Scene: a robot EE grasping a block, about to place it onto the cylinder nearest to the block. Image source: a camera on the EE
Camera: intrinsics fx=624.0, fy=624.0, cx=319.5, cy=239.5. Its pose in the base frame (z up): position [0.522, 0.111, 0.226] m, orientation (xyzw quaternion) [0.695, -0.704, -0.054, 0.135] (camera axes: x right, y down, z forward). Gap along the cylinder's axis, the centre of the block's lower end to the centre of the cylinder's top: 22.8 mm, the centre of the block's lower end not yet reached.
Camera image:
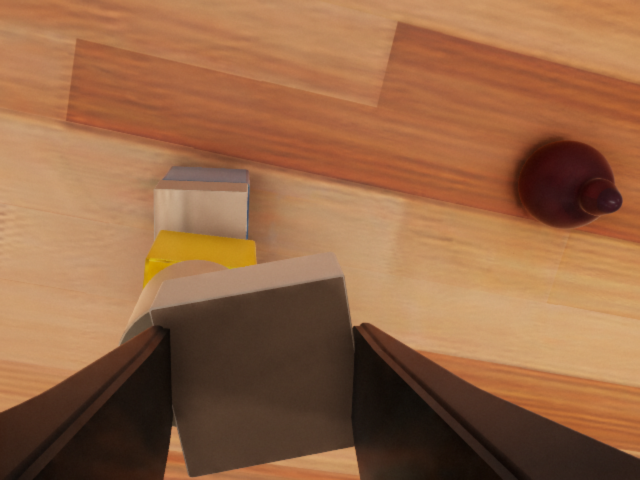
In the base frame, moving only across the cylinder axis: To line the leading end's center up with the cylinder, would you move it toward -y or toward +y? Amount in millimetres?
+y, 16 mm
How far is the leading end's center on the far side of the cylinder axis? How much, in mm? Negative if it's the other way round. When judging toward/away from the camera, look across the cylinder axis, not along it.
-17
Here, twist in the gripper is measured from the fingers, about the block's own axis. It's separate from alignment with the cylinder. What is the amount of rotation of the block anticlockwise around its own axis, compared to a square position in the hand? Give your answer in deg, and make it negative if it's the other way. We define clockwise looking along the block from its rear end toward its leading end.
+10.6
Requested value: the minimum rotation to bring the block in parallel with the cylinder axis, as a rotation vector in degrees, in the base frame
[1, -1, 0]
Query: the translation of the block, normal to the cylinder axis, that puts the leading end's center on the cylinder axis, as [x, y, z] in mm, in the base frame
[-15.2, 15.9, 0.0]
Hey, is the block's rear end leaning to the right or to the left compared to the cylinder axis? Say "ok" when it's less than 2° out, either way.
ok
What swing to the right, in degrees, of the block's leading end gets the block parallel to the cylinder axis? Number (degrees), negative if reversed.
-1.2
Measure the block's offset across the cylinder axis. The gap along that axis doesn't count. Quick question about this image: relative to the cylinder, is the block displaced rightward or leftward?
It's displaced rightward.
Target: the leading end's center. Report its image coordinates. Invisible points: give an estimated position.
(263, 343)
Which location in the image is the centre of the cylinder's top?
(187, 366)
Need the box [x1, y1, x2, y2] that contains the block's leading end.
[161, 250, 356, 431]
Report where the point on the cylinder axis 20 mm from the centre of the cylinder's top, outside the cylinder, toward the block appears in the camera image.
(178, 416)
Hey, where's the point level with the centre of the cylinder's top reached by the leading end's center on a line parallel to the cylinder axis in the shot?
(260, 297)
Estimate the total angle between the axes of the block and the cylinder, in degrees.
1.7°
